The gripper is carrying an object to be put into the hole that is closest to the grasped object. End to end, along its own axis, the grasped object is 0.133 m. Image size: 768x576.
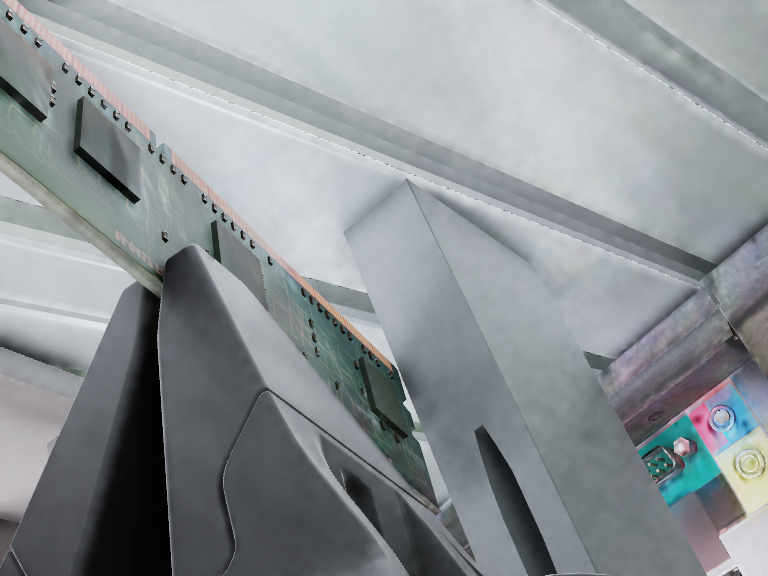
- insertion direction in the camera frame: [0.61, 0.32, 0.73]
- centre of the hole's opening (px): (517, 516)
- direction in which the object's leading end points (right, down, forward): [0.53, 0.56, 0.64]
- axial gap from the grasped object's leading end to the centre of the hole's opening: 3.4 mm

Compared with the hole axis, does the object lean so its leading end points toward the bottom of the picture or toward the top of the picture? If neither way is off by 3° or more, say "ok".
down

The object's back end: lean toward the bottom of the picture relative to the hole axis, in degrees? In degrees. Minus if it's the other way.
-15

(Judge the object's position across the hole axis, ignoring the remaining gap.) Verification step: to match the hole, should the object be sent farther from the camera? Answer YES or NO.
NO
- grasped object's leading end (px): (414, 437)
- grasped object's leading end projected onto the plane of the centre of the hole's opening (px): (426, 441)
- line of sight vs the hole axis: 31°
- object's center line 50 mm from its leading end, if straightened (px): (180, 355)
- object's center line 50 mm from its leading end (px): (217, 262)
